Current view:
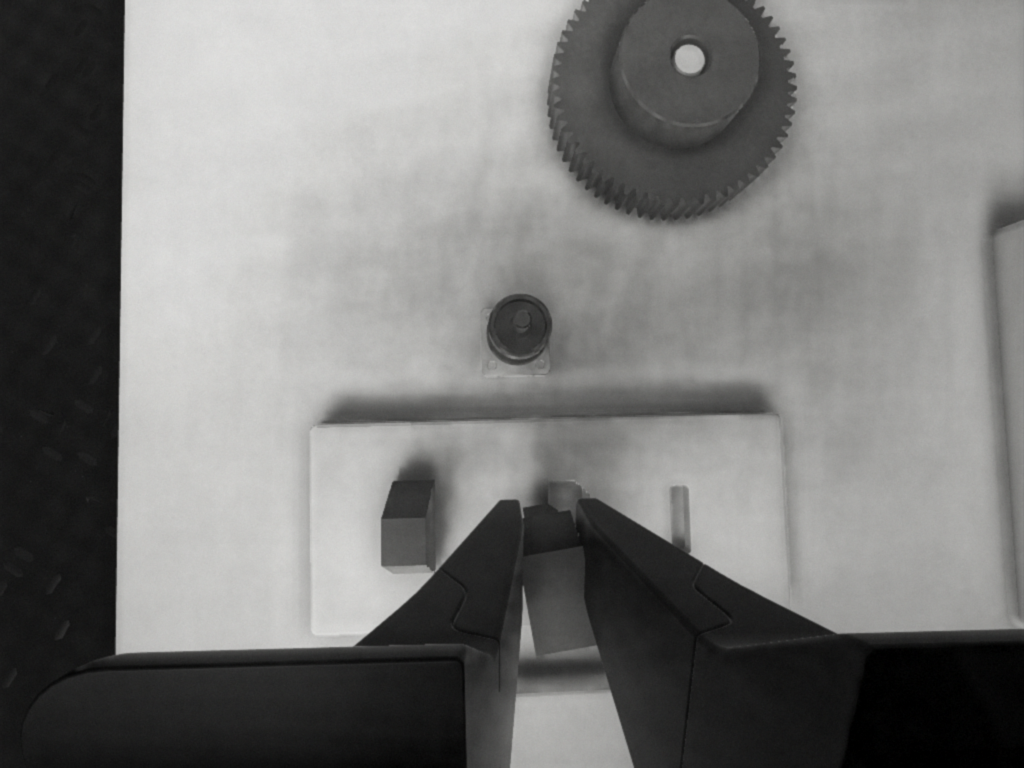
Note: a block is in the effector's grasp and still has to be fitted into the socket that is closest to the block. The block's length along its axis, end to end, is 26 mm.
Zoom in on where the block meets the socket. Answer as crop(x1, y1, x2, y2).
crop(480, 440, 660, 620)
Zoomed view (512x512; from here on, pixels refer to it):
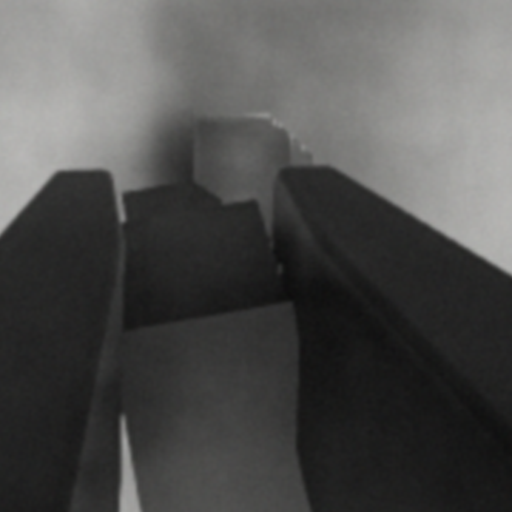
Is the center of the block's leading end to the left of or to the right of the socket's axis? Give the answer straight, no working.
Left
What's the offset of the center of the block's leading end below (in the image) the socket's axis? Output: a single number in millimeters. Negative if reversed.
3.7
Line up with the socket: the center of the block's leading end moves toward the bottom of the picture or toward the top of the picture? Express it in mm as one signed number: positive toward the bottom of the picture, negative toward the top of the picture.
-3.7
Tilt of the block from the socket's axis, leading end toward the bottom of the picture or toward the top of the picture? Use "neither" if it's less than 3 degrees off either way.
Up
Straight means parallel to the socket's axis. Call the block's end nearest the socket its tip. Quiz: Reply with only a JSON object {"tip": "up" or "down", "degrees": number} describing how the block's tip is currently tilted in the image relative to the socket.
{"tip": "up", "degrees": 14}
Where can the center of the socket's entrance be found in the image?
[251, 224]
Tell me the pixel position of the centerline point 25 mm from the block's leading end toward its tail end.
[222, 452]
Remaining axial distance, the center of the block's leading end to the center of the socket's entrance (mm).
Can't tell exactly when looking along the axis: probably 0 to 14 mm. A side view would help.
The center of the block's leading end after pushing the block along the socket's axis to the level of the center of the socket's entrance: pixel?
[181, 268]
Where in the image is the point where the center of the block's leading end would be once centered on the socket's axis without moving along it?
[255, 230]
